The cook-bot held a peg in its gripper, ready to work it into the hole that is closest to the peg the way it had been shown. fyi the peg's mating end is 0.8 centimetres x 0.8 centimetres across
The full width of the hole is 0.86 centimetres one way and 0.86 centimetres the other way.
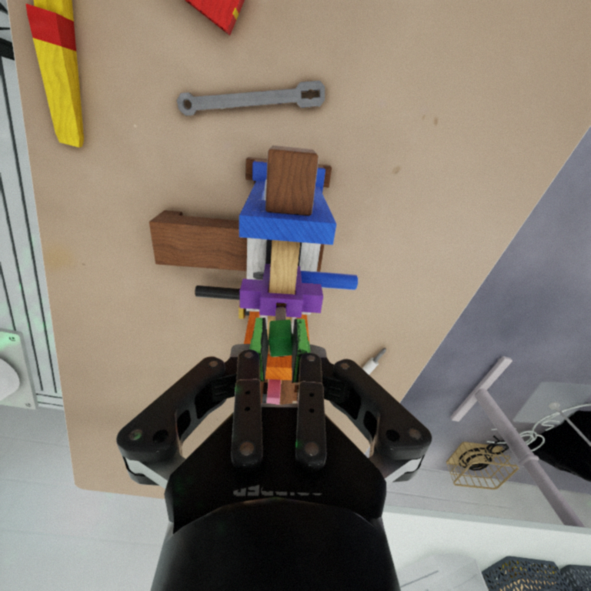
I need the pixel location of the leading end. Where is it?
(280, 309)
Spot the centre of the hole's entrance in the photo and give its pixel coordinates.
(281, 307)
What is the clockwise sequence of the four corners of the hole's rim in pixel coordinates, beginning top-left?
(275, 302), (286, 303), (286, 312), (275, 312)
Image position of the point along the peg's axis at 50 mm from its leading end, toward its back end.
(281, 346)
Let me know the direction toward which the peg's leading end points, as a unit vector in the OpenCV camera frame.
[-0.05, -0.46, 0.89]
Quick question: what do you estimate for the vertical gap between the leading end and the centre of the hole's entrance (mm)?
5.5 mm
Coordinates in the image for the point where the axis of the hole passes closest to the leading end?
(280, 311)
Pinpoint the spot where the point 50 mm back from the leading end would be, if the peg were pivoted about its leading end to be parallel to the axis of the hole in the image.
(279, 349)
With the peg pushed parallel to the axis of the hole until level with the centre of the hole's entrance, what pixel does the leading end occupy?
(281, 305)
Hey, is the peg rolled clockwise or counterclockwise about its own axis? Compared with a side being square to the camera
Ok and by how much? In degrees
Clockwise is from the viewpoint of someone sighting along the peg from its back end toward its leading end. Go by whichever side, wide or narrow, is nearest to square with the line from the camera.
Hard to tell from this view: probably between 5 degrees clockwise and 25 degrees counterclockwise. I'd look again from closer, or from another side.
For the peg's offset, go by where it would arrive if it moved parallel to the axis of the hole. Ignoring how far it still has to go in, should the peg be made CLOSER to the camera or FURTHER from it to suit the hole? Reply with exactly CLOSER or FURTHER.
FURTHER
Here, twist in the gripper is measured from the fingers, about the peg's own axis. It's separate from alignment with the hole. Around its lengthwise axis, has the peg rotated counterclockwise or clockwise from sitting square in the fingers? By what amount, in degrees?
Hard to tell from this view: somewhere between 3 degrees counterclockwise and 32 degrees counterclockwise. A closer look or another angle would help.
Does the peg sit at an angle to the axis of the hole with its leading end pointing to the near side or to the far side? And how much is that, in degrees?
far side, 3 degrees
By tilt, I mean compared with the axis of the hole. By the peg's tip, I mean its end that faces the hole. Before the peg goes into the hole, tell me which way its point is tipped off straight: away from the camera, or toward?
Away
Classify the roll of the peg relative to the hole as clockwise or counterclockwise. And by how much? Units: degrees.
Unclear from this view: somewhere between 5 degrees counterclockwise and 34 degrees counterclockwise. A closer look or another angle would help.
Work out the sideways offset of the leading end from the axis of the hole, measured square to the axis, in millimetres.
2.1 mm
